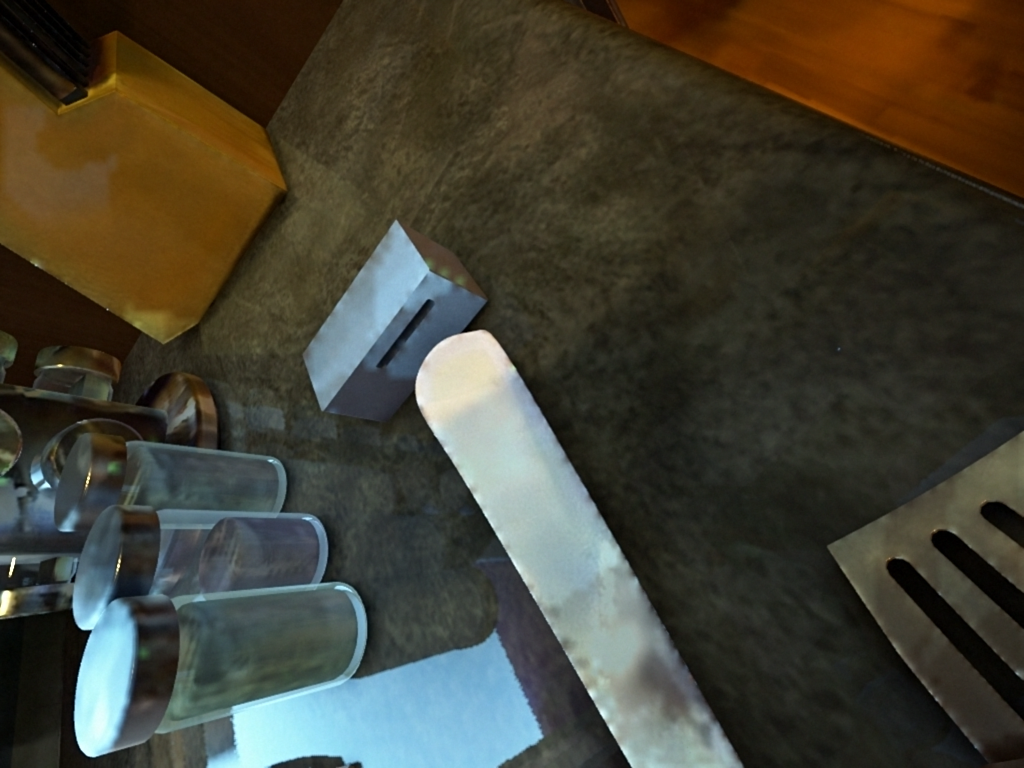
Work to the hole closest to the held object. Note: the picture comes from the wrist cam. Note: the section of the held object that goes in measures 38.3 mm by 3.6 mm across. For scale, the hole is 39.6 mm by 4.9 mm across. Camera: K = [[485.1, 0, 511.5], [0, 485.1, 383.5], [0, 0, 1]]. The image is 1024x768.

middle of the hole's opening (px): (405, 335)
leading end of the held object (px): (442, 344)
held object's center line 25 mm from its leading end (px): (467, 386)
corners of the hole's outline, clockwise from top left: (427, 298), (436, 302), (384, 369), (375, 366)
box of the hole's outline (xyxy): [375, 298, 436, 369]
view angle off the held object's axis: 46.5 deg
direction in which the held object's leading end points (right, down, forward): [-0.46, -0.68, 0.58]
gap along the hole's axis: 18.6 mm
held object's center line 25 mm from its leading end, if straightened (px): (467, 387)
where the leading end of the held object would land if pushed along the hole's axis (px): (425, 315)
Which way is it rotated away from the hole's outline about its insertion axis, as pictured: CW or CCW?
CW
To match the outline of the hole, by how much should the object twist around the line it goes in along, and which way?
Anticlockwise, 20.8°.
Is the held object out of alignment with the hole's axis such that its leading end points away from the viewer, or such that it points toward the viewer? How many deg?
1.3 deg away
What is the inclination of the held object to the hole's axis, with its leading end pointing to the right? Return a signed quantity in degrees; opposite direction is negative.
0.4
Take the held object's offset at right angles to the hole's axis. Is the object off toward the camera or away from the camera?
toward the camera
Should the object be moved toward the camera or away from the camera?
away from the camera
